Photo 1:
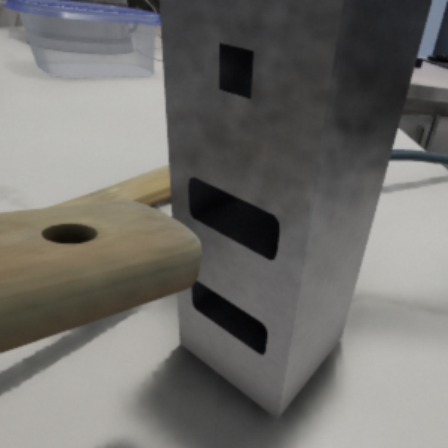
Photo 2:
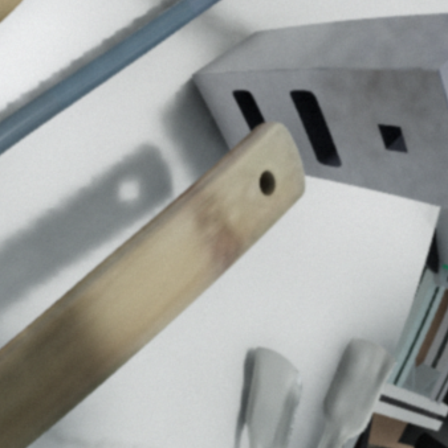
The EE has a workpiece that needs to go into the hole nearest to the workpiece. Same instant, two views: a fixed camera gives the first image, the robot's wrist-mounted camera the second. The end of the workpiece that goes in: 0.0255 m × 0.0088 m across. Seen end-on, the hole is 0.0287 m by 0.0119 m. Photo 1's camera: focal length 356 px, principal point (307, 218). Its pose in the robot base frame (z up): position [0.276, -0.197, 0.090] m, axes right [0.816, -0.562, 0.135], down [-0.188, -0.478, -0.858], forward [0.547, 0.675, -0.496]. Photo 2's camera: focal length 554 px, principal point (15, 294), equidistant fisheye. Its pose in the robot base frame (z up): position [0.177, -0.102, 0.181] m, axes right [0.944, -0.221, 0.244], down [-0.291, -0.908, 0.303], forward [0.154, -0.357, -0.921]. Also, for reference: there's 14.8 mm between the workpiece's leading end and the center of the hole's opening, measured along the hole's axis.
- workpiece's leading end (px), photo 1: (175, 235)
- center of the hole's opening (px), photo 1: (230, 217)
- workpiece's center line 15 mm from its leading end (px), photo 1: (98, 251)
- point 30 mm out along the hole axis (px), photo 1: (105, 278)
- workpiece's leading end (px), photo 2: (289, 150)
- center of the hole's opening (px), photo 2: (316, 129)
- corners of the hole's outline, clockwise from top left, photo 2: (287, 90), (313, 90), (343, 168), (318, 164)
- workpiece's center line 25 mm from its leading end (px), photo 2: (245, 192)
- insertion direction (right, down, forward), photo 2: [0.79, -0.61, 0.01]
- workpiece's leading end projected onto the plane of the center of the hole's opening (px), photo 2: (318, 127)
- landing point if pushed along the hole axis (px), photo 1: (227, 211)
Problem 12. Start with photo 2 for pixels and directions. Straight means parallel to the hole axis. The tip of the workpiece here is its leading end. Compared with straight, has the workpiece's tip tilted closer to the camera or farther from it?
Farther from the camera.
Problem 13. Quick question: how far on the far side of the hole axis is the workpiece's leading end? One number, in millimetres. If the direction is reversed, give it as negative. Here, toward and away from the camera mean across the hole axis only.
-2
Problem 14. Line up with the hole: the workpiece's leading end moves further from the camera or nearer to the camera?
further
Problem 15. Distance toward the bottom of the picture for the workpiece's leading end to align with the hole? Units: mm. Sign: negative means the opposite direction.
0
